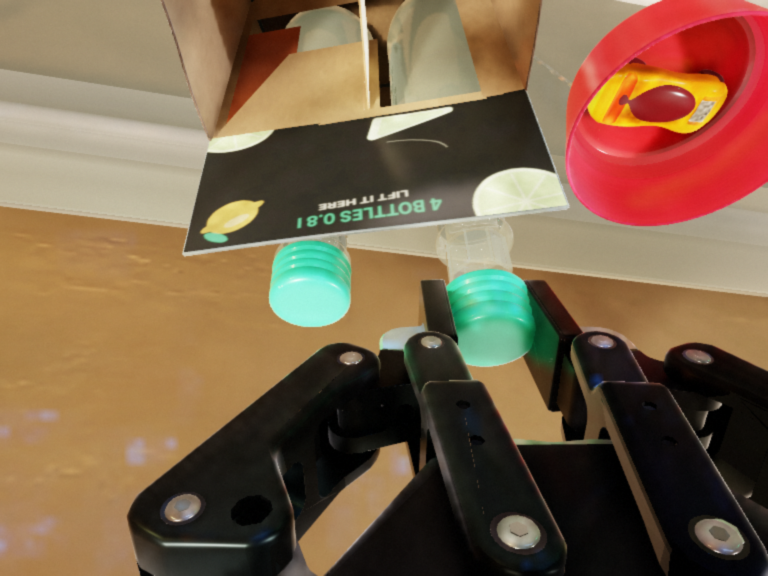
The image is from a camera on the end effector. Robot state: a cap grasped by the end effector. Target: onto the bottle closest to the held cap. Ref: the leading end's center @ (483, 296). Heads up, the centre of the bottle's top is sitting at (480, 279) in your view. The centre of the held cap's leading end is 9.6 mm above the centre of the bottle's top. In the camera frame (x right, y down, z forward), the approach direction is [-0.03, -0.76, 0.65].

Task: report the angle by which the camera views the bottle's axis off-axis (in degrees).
50
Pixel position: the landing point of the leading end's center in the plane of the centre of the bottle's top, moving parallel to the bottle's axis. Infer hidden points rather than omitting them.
(478, 272)
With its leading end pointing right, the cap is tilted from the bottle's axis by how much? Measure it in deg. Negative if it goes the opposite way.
+1
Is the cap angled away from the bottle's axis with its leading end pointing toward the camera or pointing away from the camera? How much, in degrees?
1° away
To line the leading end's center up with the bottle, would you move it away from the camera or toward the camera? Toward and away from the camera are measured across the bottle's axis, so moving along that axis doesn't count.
away
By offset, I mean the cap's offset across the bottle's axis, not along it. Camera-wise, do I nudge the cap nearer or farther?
farther
